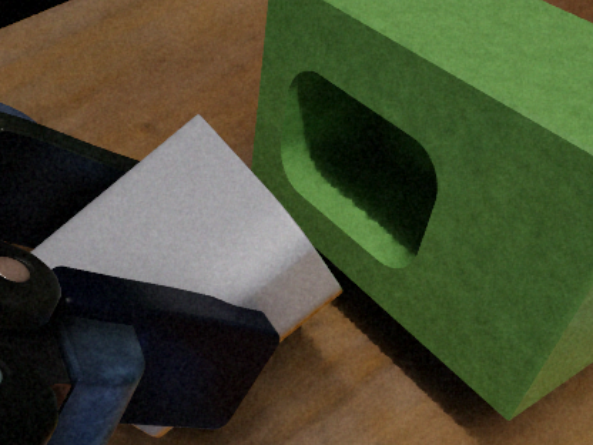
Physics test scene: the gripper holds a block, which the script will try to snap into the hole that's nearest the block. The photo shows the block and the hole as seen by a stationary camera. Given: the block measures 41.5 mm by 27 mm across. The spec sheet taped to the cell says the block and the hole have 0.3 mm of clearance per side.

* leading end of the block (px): (268,200)
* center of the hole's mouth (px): (349,169)
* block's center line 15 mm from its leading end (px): (204,252)
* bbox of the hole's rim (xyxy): [281, 72, 437, 268]
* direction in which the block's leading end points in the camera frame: [0.78, -0.62, -0.05]
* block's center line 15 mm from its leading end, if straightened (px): (198,225)
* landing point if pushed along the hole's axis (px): (349,172)
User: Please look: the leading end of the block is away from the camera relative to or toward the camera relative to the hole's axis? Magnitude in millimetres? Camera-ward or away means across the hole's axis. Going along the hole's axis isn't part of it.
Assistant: away, 0.1 mm
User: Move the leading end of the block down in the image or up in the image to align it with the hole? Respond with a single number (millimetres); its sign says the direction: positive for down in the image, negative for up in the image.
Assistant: -0.5
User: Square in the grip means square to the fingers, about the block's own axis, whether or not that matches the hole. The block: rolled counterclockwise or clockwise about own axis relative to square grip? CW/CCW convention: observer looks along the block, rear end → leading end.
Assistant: clockwise
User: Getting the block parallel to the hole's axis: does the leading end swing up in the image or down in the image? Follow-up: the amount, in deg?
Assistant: down, 20 degrees
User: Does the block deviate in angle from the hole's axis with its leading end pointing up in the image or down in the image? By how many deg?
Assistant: up, 20 degrees
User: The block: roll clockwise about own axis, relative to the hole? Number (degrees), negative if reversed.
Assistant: -6
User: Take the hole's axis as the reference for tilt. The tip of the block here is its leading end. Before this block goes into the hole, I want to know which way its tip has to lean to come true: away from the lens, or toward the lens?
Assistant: Away from the lens
